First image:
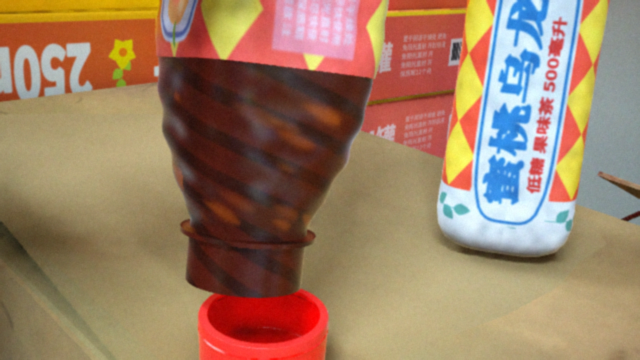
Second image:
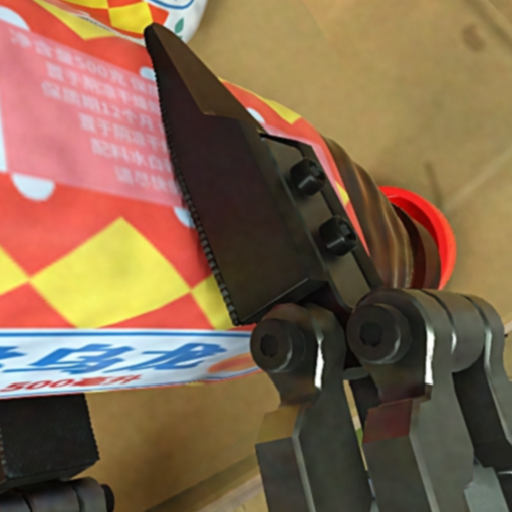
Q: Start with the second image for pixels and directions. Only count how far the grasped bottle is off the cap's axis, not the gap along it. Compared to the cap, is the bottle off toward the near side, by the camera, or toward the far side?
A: Toward the near side, 5.0 mm.

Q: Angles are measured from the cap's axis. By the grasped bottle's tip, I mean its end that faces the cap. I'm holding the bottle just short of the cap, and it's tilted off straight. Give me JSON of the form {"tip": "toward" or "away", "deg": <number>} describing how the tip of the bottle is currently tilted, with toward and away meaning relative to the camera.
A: {"tip": "toward", "deg": 13}

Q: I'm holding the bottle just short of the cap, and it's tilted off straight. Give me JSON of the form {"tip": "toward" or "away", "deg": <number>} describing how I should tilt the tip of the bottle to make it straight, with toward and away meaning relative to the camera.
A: {"tip": "away", "deg": 13}

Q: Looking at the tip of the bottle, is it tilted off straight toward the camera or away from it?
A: Toward

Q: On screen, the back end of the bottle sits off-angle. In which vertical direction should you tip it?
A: Down

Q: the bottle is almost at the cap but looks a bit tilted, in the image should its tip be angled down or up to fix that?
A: its tip should be angled up.

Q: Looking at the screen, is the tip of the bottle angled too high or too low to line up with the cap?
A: Too low

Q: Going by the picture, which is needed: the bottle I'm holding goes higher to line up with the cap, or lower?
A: higher

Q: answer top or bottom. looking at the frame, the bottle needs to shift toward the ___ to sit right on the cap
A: top

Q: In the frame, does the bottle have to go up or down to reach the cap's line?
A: It has to go up in the frame.
